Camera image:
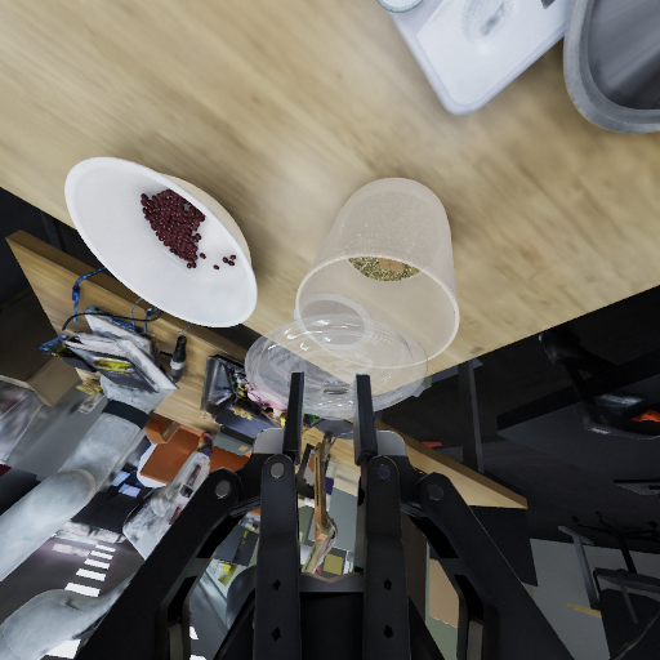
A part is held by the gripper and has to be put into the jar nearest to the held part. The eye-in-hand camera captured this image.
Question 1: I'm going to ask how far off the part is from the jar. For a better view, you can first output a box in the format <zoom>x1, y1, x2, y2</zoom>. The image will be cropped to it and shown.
<zoom>210, 160, 530, 480</zoom>
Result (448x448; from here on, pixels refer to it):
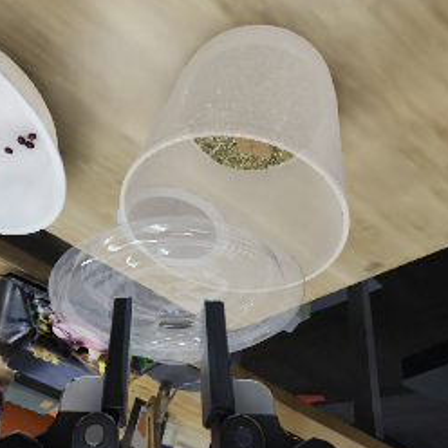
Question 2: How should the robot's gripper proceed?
Tilt the part's back end 14.2 degrees to the left, pivoting on its leading end. Shift the part 14 mm to the right and 12 mm nearer to the camera. Then push it straight in.
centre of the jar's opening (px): (225, 228)
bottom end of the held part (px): (175, 279)
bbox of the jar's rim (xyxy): [125, 136, 343, 290]
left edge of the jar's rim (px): (123, 203)
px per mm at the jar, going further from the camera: 1.7
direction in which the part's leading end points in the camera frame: [0.00, -0.77, 0.64]
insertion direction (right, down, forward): [0.25, -0.74, 0.62]
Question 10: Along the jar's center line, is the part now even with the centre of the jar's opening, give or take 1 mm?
no
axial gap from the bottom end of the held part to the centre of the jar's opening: 21 mm
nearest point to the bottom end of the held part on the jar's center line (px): (217, 270)
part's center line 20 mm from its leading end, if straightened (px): (162, 324)
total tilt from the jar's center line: 14.2 degrees
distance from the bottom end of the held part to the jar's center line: 19 mm
